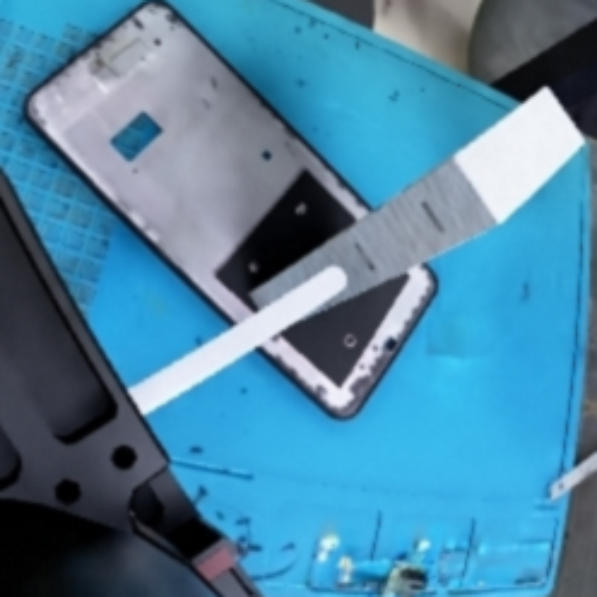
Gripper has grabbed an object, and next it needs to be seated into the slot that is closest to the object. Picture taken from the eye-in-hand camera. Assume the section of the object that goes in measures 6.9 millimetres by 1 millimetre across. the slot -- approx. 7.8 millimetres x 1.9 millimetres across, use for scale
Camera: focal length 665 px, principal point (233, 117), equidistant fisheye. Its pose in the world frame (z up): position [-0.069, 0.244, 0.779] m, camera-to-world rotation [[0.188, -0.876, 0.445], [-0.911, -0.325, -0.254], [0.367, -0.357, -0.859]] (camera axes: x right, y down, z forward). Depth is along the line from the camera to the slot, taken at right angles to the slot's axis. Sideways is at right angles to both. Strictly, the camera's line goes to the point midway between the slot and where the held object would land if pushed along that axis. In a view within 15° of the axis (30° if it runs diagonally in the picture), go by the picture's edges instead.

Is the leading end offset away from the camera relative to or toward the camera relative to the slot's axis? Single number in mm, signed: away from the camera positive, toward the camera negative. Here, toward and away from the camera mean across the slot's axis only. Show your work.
Leading end at (343, 272), slot at (364, 256)
Gap along the axis ≈ 5.6 mm
Pushed straight in, it lands at (359, 261)
Its miss has a component of 7.3 px away from the camera
Scale that way ≈ 2.15 px/mm
Offset = 7.3 / 2.15 = 3.4 mm
Final answer: 3.4
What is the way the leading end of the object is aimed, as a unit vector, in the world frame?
[0.69, -0.70, 0.17]
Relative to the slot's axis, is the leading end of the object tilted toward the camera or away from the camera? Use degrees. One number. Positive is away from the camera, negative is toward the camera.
-10
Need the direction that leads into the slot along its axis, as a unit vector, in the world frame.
[0.70, -0.71, 0.00]
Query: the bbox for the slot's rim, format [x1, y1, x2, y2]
[354, 242, 375, 270]
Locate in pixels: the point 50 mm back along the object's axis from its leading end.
(172, 381)
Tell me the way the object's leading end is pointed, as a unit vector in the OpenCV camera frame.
[0.83, -0.44, 0.34]
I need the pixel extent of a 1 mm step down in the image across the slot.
4.0
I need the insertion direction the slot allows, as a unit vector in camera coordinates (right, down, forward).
[0.78, -0.39, 0.49]
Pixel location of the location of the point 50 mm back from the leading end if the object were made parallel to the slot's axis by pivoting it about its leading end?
(180, 384)
